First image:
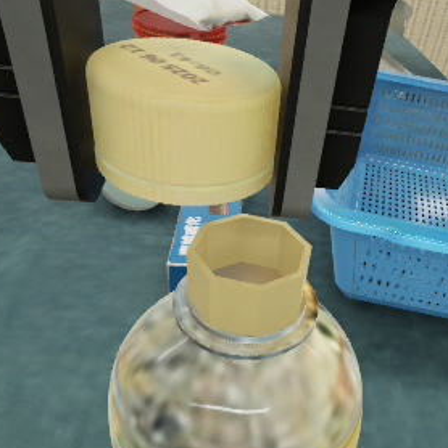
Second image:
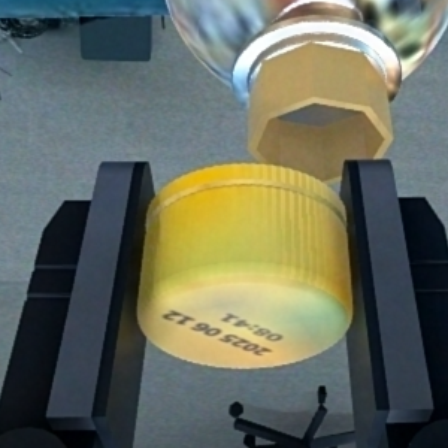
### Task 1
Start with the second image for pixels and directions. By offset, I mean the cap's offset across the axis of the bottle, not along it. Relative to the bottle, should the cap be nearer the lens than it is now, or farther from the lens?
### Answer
Farther

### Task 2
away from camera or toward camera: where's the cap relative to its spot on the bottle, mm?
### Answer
toward camera, 3 mm

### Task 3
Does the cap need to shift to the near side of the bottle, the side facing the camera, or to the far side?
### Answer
far

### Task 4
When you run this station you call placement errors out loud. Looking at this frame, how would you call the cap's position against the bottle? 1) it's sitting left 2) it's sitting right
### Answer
1

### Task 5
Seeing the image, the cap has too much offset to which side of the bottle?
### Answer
The left
